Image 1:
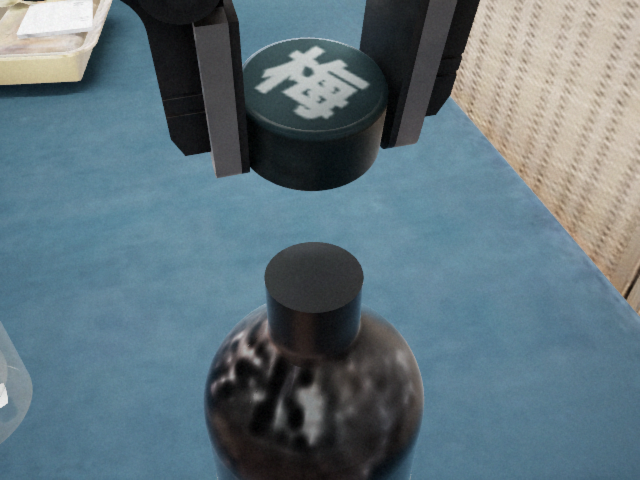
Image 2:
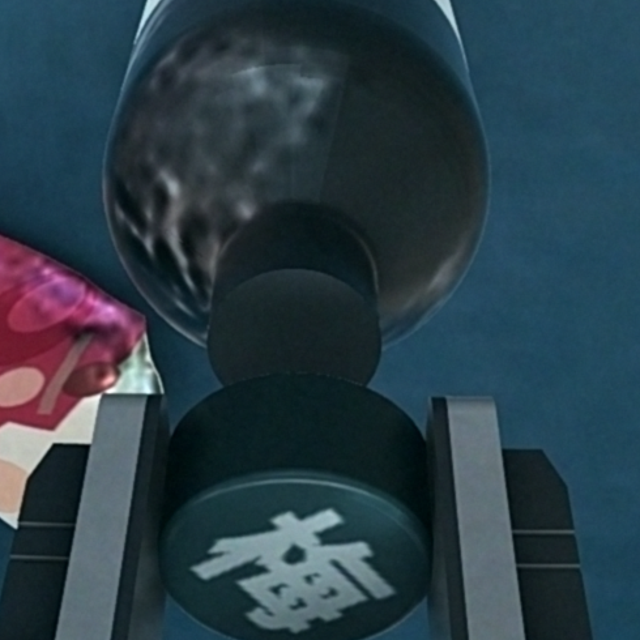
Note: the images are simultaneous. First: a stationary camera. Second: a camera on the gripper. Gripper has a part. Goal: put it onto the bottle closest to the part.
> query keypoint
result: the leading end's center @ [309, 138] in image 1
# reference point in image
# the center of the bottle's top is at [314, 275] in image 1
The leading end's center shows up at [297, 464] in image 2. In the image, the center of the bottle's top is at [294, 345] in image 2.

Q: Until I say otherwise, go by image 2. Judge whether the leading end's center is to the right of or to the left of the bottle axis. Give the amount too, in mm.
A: right, 0.6 mm
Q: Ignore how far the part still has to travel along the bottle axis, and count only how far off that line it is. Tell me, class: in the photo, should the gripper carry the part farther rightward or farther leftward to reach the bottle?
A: It should carry it farther leftward.
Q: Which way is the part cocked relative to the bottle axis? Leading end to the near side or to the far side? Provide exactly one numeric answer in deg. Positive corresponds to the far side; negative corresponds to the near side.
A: -11.7
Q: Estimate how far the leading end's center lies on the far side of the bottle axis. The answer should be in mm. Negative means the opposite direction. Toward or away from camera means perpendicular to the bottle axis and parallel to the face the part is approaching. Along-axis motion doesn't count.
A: -6.0
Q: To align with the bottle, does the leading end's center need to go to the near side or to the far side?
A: far side
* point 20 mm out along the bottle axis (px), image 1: [313, 211]
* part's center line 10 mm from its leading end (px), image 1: [311, 101]
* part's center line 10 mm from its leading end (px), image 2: [296, 534]
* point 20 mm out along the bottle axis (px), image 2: [293, 430]
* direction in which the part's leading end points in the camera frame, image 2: [0.04, -0.63, 0.78]
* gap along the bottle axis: 35.0 mm
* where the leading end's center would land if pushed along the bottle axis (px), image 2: [299, 307]
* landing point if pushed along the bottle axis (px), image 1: [310, 258]
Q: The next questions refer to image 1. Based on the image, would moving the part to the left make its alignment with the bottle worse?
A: Yes
